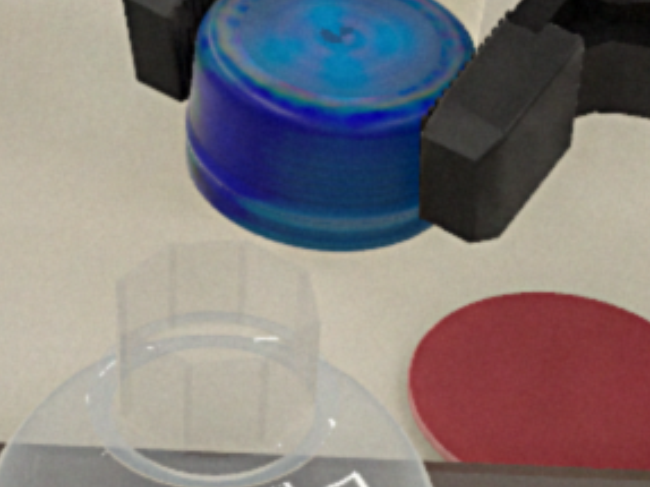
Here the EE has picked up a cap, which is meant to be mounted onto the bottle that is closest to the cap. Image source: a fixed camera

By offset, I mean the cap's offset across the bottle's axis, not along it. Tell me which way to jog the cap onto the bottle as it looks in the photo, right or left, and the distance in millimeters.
Left, 11.8 millimeters
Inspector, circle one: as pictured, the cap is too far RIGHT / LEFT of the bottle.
Right
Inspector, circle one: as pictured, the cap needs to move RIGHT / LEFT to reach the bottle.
Left
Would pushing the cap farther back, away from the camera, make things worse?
No
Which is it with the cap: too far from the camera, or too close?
Too close to the camera, 5.3 mm.
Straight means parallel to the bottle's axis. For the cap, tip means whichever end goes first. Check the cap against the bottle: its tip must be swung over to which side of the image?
Right
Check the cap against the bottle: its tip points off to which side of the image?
Left
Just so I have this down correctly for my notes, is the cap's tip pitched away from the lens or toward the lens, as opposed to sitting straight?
Away
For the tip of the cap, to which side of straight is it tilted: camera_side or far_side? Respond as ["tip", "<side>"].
["tip", "far_side"]
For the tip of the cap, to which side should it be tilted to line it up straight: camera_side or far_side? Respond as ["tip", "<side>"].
["tip", "camera_side"]
